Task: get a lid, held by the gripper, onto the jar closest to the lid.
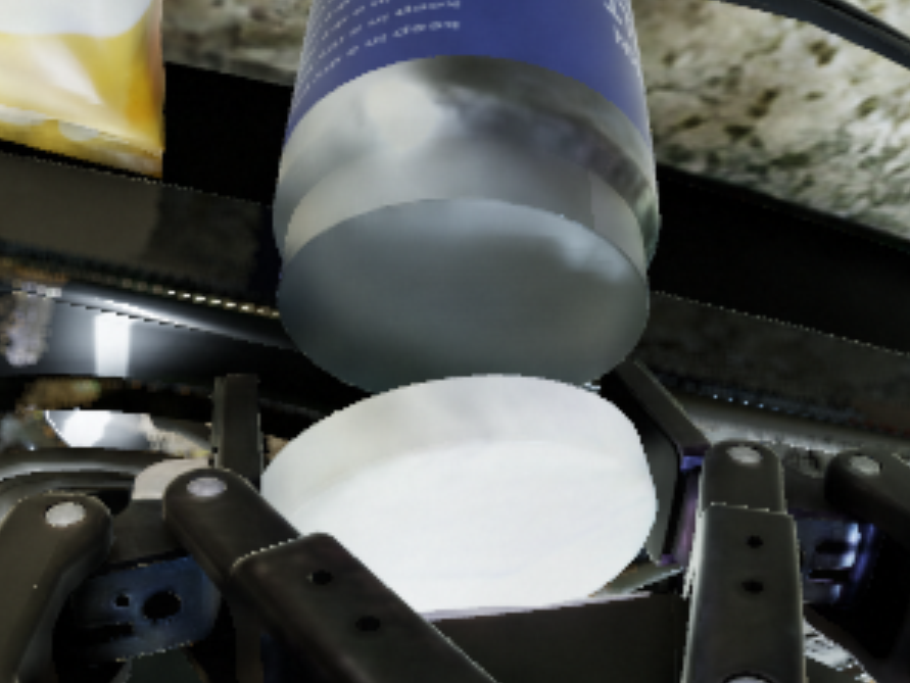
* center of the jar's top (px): (462, 323)
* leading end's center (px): (450, 503)
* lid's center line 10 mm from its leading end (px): (460, 555)
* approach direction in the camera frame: [0.14, -0.83, 0.54]
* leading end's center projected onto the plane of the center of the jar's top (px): (456, 394)

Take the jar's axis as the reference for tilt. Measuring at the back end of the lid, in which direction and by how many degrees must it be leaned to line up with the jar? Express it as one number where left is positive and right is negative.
+12°

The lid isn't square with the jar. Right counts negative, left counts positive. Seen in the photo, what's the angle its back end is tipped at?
-12°

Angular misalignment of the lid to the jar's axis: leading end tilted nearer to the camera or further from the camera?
further

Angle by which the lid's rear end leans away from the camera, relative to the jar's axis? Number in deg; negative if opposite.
-10

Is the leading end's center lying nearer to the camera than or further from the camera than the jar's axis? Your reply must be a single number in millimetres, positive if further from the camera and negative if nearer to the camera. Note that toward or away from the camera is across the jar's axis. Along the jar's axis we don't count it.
23.1

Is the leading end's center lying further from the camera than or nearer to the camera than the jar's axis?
further
